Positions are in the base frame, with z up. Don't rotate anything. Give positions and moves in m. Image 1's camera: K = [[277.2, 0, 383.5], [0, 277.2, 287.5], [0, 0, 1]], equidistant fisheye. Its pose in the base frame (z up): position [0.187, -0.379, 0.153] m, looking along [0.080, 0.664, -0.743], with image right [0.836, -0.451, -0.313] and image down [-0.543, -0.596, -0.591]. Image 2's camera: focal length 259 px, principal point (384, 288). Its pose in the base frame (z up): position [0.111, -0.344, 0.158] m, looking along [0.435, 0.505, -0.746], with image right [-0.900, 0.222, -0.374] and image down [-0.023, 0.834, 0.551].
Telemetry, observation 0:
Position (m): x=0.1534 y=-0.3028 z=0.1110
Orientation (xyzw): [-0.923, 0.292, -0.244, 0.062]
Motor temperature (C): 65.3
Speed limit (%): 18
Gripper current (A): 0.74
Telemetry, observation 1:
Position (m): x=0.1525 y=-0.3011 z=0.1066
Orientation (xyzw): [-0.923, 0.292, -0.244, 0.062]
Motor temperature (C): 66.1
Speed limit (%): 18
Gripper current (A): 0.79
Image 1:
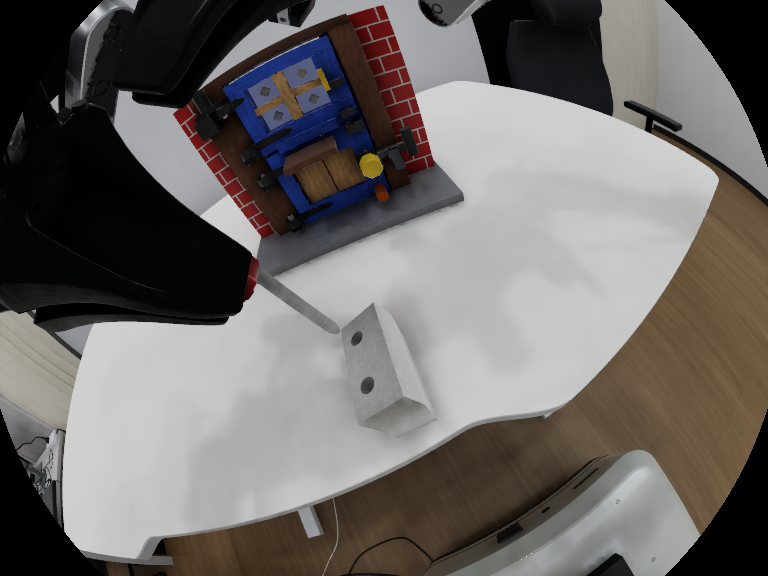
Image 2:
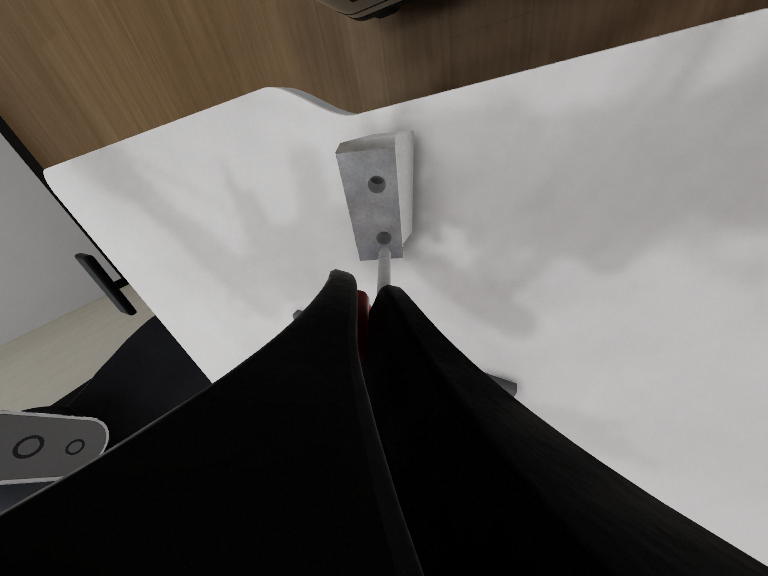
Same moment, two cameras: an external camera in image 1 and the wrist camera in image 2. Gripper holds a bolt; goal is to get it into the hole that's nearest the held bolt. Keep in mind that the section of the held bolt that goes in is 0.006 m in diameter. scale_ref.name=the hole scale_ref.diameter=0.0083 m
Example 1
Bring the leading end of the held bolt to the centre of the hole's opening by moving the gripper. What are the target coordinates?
x=0.1574 y=-0.3021 z=0.0956

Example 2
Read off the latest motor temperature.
66.1 C

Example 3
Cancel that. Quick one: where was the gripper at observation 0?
x=0.1534 y=-0.3028 z=0.1110

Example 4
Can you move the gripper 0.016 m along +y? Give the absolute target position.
x=0.1525 y=-0.2851 z=0.1066
